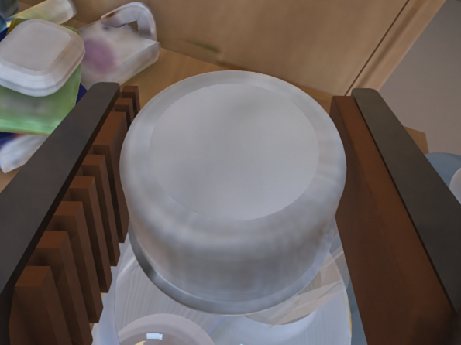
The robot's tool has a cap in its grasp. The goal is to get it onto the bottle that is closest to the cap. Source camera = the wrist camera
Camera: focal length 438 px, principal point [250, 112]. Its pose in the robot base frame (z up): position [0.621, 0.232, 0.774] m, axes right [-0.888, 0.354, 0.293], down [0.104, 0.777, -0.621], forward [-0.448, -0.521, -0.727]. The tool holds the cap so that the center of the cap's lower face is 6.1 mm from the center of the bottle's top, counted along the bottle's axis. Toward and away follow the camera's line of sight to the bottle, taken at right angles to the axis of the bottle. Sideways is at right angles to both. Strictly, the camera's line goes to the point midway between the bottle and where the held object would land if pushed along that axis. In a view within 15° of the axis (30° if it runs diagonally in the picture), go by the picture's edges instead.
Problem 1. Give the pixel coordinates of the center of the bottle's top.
[292, 229]
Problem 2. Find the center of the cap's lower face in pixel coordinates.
[232, 210]
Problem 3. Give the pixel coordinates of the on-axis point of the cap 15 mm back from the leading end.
[234, 152]
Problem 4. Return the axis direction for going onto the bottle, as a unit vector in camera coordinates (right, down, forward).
[-0.29, 0.62, 0.73]
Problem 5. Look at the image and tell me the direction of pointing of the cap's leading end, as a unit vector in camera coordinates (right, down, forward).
[-0.05, 0.65, 0.76]
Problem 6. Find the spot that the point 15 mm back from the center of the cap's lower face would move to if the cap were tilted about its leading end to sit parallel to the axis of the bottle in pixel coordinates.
[263, 156]
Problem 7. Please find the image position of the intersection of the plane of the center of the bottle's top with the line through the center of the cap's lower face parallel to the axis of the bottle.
[222, 228]
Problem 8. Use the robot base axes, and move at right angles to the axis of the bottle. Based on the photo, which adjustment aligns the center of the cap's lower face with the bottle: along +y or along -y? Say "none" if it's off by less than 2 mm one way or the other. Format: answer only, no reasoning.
+y
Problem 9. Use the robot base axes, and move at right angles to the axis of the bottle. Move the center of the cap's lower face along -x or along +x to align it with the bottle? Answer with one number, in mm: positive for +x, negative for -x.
-11.9
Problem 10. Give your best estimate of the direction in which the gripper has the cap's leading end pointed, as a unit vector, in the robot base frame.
[-0.23, 0.10, -0.97]
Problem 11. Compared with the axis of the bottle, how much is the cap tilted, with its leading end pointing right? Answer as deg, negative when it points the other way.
12.1
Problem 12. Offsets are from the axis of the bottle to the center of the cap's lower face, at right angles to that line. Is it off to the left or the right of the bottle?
left
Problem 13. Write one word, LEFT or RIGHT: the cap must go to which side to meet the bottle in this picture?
RIGHT
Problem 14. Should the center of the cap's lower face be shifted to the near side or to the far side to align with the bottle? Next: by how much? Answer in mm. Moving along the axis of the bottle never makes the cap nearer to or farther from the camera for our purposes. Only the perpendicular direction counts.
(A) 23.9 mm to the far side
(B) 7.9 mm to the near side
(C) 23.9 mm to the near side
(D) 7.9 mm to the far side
D
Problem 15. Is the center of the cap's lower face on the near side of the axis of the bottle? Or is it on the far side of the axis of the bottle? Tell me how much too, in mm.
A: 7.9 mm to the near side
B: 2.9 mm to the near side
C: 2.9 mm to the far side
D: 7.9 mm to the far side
A
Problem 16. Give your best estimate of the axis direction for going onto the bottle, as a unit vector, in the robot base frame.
[0.00, 0.00, -1.00]
